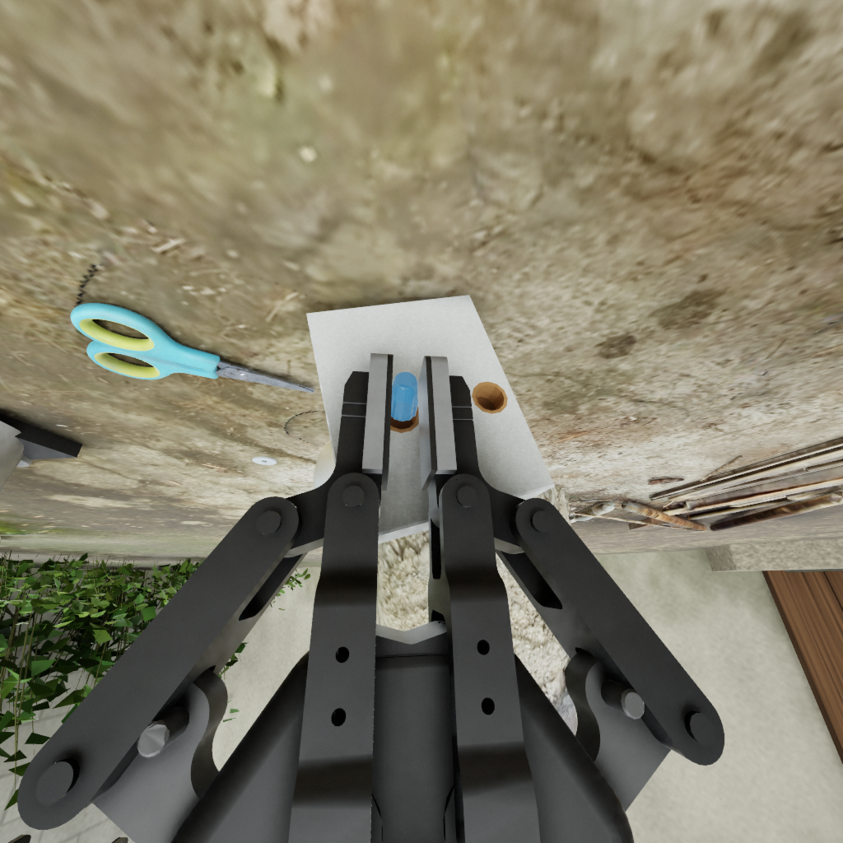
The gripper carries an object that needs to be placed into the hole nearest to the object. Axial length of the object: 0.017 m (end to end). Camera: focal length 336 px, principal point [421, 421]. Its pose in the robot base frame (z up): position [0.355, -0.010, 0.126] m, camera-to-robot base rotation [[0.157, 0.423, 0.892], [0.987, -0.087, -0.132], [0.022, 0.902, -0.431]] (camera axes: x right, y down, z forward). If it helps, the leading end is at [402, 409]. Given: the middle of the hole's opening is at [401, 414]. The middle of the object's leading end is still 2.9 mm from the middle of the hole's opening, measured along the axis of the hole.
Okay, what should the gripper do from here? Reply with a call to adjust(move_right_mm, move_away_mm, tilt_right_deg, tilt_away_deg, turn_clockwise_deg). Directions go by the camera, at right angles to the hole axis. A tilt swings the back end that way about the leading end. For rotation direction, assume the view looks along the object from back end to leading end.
adjust(0.0, -0.6, 2, -9, 0)
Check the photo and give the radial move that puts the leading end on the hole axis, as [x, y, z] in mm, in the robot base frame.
[0.0, -0.1, 0.6]
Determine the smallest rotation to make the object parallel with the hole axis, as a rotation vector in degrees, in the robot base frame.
[3, 9, -1]
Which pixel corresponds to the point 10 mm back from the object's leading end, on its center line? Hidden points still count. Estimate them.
[404, 392]
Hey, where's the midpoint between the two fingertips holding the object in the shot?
[406, 389]
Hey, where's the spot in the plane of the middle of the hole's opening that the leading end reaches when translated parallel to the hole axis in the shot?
[401, 413]
